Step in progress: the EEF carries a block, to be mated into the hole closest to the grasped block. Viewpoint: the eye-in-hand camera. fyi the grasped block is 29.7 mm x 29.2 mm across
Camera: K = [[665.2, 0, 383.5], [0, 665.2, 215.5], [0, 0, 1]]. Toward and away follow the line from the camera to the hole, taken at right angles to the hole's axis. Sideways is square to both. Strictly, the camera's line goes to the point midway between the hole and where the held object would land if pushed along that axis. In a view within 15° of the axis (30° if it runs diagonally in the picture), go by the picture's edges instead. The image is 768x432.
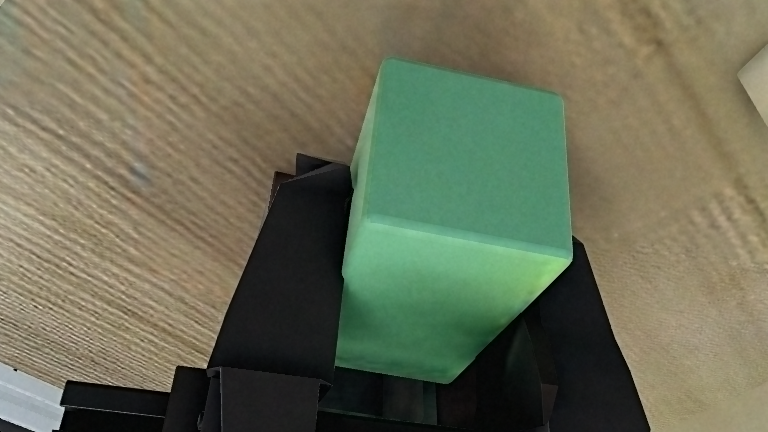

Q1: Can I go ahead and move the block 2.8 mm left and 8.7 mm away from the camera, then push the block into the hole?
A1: Not yet. That move goes the wrong way. Swing the block's tail end 13° away from the camera, pivoting on its leading end. Shift the block 2.8 mm left and 8.7 mm towards the camera. Then slide it straight in.
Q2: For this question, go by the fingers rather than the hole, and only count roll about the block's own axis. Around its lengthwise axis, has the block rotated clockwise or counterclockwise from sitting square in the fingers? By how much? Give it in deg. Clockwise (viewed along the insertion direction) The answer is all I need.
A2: 1° clockwise
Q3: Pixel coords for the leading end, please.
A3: [388, 307]
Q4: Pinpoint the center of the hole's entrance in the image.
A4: [353, 343]
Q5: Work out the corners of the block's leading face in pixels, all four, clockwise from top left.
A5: [330, 235], [456, 258], [450, 386], [310, 364]
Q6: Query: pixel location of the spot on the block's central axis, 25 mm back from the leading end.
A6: [417, 255]
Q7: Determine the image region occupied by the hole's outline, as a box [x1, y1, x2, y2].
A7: [273, 271, 423, 423]
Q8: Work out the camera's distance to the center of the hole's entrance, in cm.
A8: 14.1 cm
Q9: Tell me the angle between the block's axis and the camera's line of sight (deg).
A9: 25
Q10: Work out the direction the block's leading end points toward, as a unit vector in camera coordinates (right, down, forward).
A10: [-0.21, 0.49, 0.84]
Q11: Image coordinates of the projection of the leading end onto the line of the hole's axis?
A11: [360, 330]
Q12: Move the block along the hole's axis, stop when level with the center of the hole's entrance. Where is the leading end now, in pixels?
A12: [381, 320]
